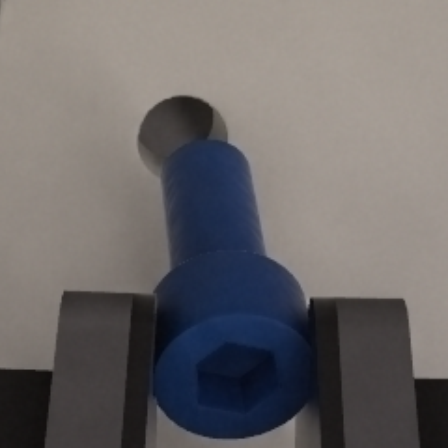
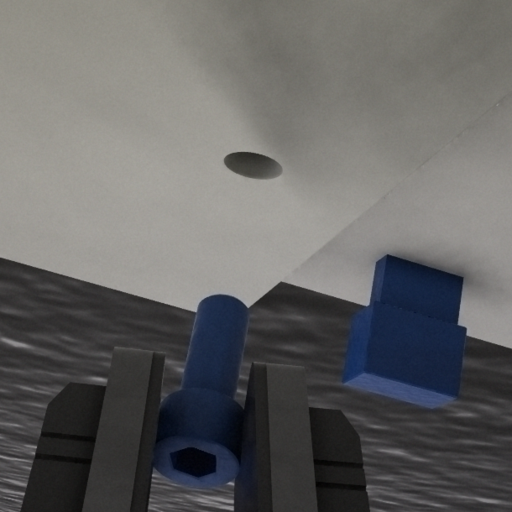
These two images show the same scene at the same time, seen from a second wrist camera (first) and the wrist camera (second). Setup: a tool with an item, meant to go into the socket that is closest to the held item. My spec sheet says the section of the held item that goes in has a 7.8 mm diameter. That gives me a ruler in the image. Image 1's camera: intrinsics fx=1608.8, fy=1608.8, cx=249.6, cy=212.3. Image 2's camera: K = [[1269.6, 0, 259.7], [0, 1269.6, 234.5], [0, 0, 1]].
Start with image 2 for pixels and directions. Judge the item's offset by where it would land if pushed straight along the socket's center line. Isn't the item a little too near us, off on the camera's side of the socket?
No
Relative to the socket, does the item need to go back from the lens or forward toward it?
Forward toward the lens, 2 mm.
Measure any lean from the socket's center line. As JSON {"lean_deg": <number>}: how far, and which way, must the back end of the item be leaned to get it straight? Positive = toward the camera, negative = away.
{"lean_deg": -21}
